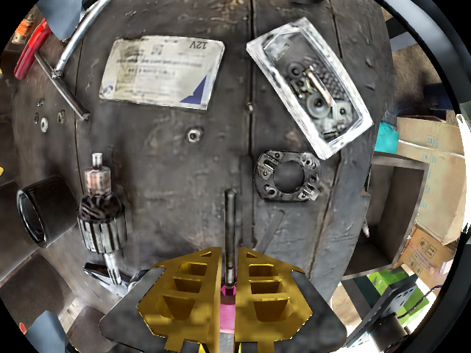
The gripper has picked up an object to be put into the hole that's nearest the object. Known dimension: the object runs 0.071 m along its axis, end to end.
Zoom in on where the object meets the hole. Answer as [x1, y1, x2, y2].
[170, 230, 270, 330]
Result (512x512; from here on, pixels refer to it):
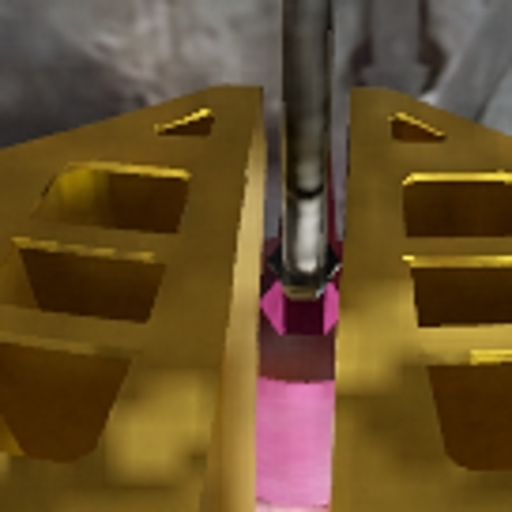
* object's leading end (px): (304, 278)
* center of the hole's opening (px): (303, 304)
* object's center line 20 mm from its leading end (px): (304, 190)
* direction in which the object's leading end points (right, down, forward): [-0.03, 0.89, 0.45]
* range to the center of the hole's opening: 12.5 cm
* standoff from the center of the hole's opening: 5.1 mm
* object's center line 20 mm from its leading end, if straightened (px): (305, 165)
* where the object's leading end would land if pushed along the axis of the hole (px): (303, 302)
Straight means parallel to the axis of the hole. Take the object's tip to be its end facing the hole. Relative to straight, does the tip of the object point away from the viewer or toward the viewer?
away
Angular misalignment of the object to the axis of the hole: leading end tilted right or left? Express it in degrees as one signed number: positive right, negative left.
0
